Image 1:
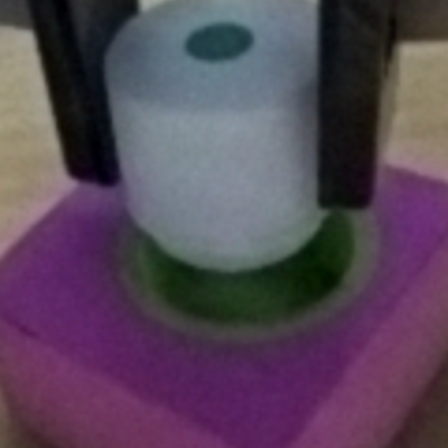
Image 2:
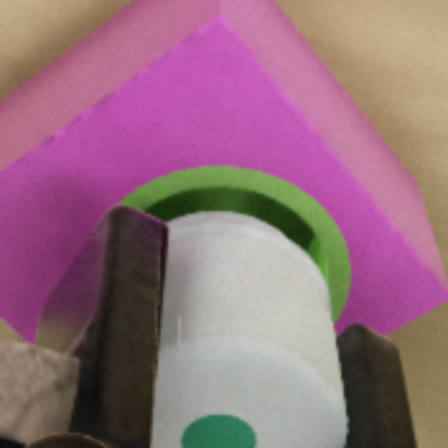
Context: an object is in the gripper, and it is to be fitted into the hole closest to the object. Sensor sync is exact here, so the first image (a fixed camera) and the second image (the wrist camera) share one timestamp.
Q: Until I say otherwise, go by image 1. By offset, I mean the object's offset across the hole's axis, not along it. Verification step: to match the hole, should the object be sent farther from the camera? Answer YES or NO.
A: NO
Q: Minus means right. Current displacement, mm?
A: 1.0 mm
